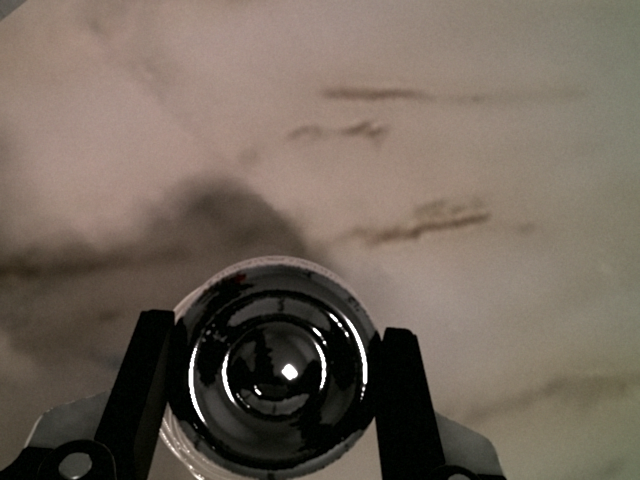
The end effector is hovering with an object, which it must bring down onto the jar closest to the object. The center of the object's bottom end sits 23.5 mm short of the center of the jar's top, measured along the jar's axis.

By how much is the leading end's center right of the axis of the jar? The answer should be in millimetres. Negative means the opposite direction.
6.8
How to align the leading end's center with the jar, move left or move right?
Left
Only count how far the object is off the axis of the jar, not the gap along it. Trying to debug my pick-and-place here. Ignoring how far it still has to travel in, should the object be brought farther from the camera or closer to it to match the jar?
Farther
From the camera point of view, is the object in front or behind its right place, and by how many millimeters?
In front, 22.8 mm
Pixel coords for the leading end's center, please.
(275, 359)
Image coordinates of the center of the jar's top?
(251, 418)
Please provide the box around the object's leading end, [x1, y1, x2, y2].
[170, 255, 378, 462]
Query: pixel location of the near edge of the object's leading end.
(274, 255)
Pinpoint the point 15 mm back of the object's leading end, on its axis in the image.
(277, 375)
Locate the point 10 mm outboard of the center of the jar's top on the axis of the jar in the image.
(251, 430)
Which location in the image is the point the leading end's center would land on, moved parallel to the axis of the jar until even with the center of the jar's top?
(273, 340)
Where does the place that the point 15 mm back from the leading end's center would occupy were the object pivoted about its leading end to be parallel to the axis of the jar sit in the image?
(277, 375)
